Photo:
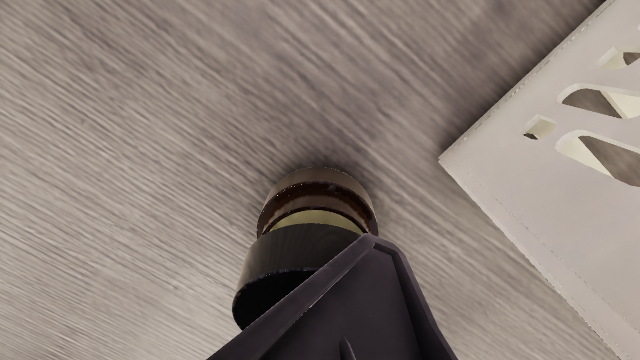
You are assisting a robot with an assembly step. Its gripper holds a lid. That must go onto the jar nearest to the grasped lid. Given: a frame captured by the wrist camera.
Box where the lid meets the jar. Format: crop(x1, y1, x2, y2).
crop(240, 170, 430, 360)
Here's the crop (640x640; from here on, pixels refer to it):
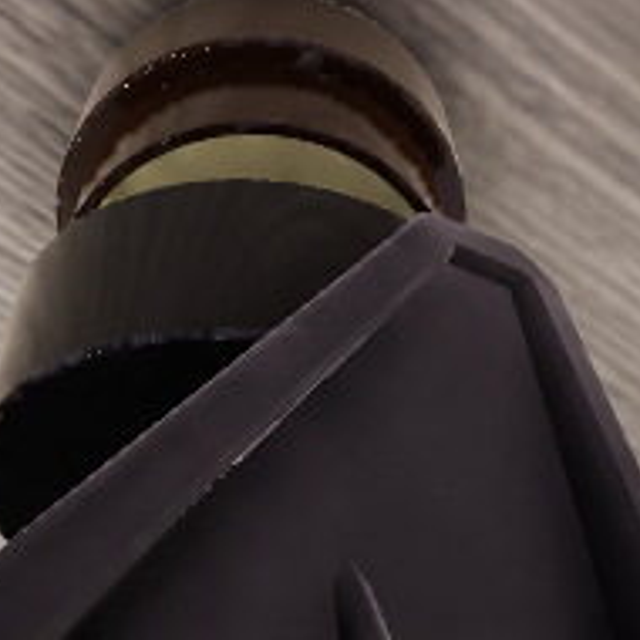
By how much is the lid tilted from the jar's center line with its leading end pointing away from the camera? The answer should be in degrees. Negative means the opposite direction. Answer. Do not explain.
-15
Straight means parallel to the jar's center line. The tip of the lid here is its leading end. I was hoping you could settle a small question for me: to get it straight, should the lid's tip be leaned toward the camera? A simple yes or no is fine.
No
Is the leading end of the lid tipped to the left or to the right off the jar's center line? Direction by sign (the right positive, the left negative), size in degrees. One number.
0
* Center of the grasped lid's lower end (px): [253, 347]
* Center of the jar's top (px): [256, 299]
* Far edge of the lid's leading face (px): [245, 477]
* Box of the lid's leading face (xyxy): [14, 176, 494, 478]
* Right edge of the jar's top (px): [456, 312]
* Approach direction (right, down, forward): [0.03, -0.38, 0.92]
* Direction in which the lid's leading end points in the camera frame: [0.04, -0.61, 0.79]
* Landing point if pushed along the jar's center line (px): [255, 300]
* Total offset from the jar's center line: 0 mm
